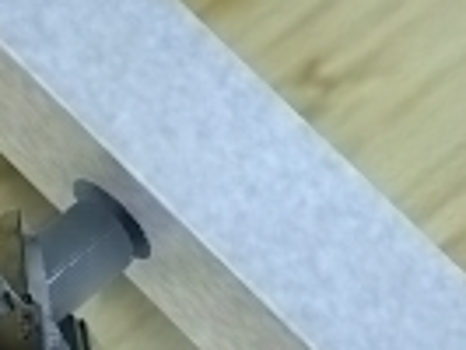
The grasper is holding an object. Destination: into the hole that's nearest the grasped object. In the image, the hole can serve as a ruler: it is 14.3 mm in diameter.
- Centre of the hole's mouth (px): (111, 219)
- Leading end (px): (104, 232)
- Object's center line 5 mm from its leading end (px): (78, 253)
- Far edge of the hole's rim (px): (99, 231)
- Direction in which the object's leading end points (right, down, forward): [0.70, -0.55, 0.46]
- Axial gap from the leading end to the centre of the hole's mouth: 2 mm
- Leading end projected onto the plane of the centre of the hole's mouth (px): (115, 221)
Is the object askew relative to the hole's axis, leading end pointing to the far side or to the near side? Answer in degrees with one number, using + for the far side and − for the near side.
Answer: 10
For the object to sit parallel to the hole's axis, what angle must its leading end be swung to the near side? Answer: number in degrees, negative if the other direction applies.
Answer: 10
